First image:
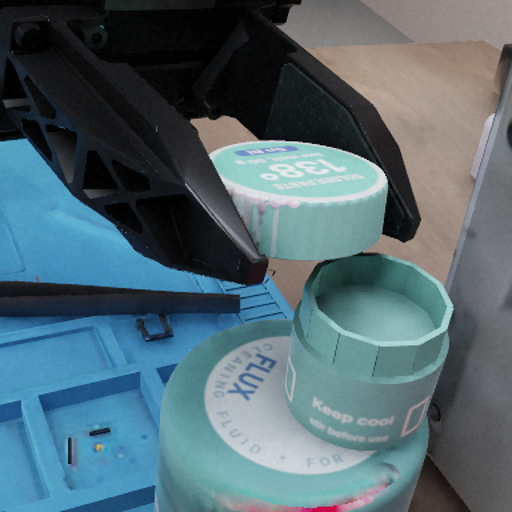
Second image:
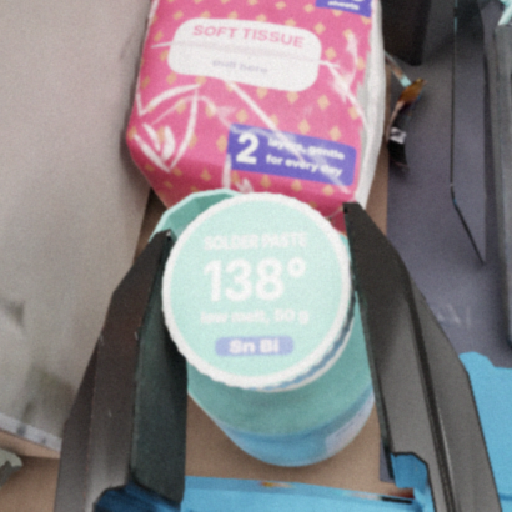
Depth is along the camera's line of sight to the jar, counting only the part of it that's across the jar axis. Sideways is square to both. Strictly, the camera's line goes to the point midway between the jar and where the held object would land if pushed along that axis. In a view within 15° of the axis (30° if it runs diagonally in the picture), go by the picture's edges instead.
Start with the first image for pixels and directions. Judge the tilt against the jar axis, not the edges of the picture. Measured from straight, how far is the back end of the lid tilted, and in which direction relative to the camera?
11°, away from the camera

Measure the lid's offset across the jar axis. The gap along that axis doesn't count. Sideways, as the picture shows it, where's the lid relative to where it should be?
Too far left

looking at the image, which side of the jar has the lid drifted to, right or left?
left

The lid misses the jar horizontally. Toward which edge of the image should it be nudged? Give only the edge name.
right

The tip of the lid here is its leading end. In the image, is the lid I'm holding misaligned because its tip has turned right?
Yes

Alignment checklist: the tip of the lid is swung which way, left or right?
right

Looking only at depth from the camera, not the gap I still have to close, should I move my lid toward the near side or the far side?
Toward the near side.

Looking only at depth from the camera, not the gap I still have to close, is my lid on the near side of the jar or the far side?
It's on the far side.

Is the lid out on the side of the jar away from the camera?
Yes
